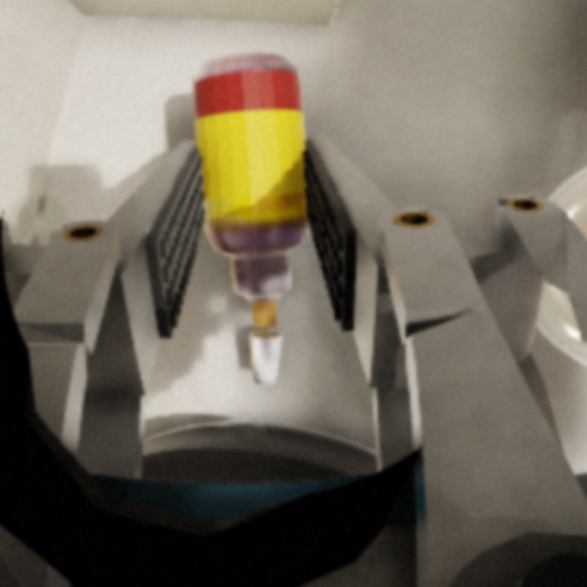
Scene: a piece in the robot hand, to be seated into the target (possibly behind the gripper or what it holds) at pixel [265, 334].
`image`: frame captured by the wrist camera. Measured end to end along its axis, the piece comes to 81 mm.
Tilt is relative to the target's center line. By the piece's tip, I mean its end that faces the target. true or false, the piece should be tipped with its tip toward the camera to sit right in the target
true
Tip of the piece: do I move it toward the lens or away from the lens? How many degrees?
Toward the lens, 4°
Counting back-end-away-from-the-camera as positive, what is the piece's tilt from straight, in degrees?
-4 degrees
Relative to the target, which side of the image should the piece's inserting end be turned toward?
Left
